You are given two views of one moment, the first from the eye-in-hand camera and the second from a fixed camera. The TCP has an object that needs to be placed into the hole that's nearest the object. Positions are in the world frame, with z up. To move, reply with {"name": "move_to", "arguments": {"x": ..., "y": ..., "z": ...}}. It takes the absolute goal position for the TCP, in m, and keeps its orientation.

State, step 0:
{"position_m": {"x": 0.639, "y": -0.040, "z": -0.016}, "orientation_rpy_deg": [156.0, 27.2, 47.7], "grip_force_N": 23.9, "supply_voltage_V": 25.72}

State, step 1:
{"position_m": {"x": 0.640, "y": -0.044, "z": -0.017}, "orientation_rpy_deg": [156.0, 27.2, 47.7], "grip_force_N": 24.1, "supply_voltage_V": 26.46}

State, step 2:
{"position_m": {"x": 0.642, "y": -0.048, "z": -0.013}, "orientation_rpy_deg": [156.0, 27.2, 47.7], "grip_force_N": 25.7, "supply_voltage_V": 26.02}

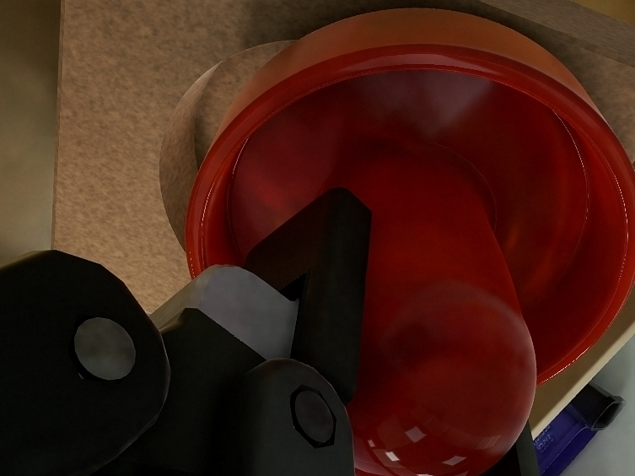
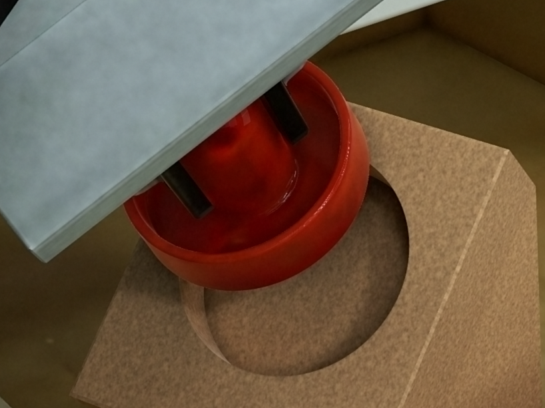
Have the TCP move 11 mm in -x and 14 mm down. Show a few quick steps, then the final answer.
Now at {"x": 0.642, "y": -0.048, "z": -0.013}
Move by {"x": -0.011, "y": 0.000, "z": -0.014}
x: 0.642 - 0.011 = 0.631
y: -0.048 + 0.000 = -0.048
z: -0.013 - 0.014 = -0.027
Answer: {"name": "move_to", "arguments": {"x": 0.631, "y": -0.048, "z": -0.027}}
